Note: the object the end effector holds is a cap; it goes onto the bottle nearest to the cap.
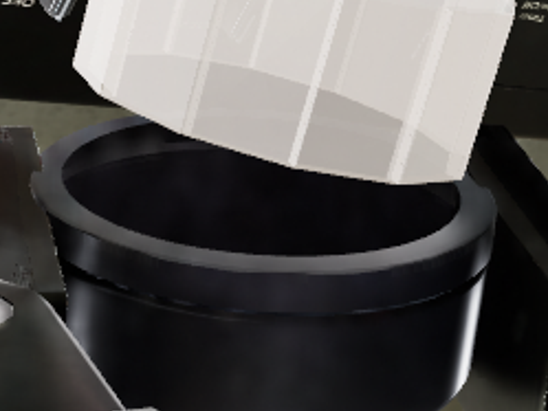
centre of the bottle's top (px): (268, 110)
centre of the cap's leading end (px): (258, 178)
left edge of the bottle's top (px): (77, 58)
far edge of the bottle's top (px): (279, 73)
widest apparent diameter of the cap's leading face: 469 px
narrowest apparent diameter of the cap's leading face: 162 px
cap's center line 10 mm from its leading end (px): (251, 279)
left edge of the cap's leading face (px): (34, 157)
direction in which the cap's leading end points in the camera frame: [0.00, -0.95, -0.32]
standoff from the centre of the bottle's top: 6.4 mm
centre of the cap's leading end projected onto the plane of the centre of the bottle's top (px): (276, 111)
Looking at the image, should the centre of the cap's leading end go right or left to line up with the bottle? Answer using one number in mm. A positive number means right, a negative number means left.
-0.7
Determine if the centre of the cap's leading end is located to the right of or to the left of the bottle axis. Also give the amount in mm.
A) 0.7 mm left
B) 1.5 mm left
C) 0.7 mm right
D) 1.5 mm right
C
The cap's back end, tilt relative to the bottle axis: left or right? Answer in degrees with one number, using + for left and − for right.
-11
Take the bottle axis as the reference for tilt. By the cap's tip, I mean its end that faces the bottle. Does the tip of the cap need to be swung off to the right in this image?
Yes.
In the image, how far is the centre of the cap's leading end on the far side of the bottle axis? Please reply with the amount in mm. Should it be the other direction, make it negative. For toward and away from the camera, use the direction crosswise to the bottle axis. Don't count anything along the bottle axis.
0.5
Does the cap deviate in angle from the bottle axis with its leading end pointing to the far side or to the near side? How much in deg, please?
6° to the near side
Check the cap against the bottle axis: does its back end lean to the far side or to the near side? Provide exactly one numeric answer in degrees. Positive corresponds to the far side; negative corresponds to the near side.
6
